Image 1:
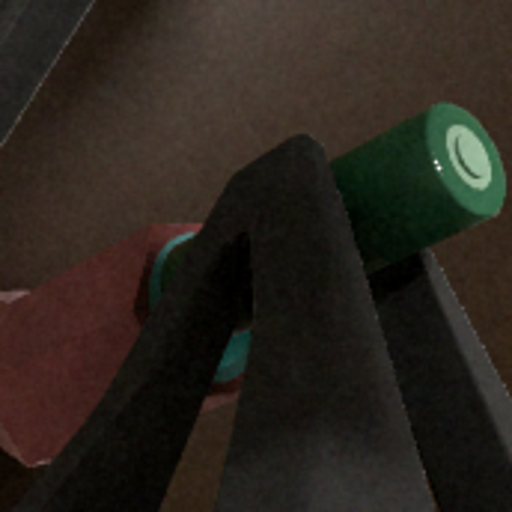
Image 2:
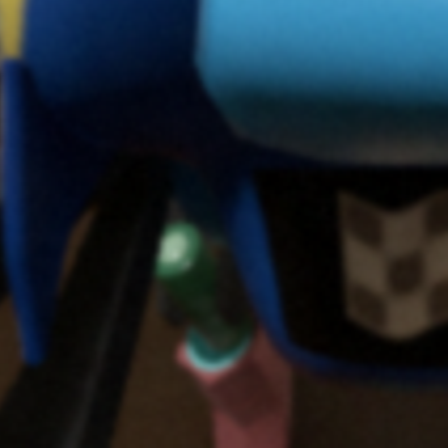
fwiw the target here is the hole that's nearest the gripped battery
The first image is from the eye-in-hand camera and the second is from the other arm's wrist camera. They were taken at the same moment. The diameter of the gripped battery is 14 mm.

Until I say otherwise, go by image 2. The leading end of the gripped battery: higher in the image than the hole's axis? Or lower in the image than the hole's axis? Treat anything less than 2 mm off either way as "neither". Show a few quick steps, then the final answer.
Leading end at (228,327), hole at (219,332)
Gap along the axis ≈ 2.1 mm
Pushed straight in, it lands at (230,330)
Its miss has a component of 1.7 px toward the top of the picture
Scale that way ≈ 3.66 px/mm
Offset = 1.7 / 3.66 = 0.5 mm
=> neither
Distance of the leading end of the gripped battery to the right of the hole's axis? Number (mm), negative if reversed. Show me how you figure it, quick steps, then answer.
Leading end at (228,327), hole at (219,332)
Gap along the axis ≈ 2.1 mm
Pushed straight in, it lands at (230,330)
Its miss has a component of 11.0 px to the right
Scale that way ≈ 3.27 px/mm
Offset = 11.0 / 3.27 = 3.4 mm
=> +3.4
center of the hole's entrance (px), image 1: (206,305)
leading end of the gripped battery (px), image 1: (197,293)
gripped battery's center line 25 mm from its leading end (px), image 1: (323,229)
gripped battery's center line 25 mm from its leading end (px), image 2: (202,290)
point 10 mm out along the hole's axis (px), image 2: (209,318)
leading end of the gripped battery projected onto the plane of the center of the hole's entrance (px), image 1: (187,297)
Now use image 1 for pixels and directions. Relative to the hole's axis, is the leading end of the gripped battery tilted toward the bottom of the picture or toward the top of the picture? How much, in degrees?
0 degrees
